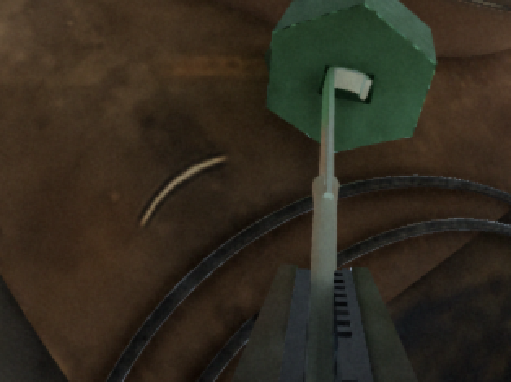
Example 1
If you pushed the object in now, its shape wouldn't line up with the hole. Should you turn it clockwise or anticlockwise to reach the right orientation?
Turn it anticlockwise.
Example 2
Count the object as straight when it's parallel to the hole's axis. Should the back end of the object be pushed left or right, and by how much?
Left, 6°
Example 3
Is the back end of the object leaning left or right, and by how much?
Right, 6°
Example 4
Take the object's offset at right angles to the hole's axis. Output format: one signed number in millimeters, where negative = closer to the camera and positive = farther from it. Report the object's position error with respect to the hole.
-3.5
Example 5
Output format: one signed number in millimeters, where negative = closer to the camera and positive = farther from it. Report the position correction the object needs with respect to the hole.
3.5
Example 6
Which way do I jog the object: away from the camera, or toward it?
away
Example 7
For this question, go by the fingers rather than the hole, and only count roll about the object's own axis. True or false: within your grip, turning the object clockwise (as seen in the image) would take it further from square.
True
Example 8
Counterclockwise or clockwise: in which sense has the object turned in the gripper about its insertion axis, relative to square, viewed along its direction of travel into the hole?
Clockwise
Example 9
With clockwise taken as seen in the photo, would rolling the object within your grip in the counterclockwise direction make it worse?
No
